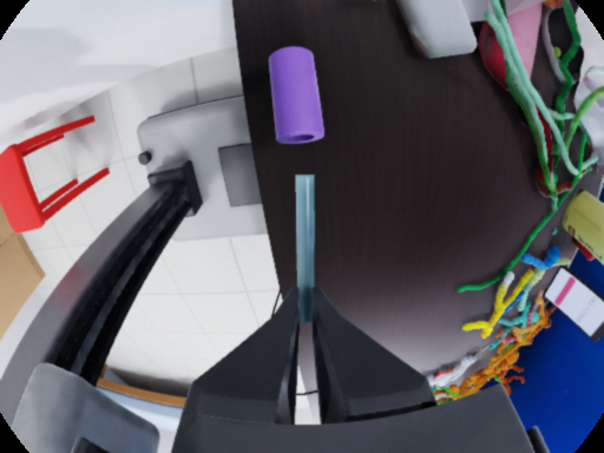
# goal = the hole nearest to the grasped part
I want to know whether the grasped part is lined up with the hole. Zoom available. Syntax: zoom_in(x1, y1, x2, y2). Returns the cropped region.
zoom_in(230, 120, 380, 270)
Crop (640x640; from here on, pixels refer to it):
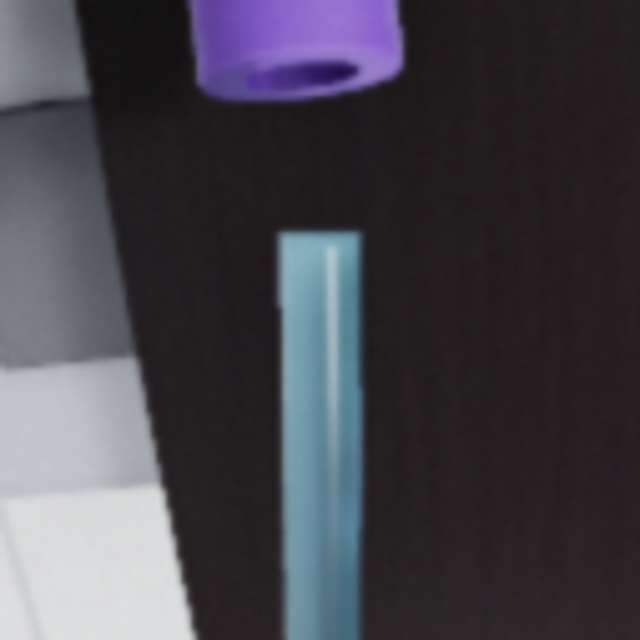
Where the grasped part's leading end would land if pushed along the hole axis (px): [302, 77]
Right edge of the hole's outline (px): [361, 70]
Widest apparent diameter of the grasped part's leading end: 78 px
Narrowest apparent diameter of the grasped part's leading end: 1 px
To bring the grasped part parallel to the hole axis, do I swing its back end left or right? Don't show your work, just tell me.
Right
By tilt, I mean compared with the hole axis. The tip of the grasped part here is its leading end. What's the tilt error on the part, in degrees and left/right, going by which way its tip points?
6° right
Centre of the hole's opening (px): [301, 76]
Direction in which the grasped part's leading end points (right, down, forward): [-0.01, -0.98, -0.20]
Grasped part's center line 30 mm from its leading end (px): [322, 532]
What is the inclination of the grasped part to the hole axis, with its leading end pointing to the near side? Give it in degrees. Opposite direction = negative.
4
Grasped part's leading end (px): [320, 233]
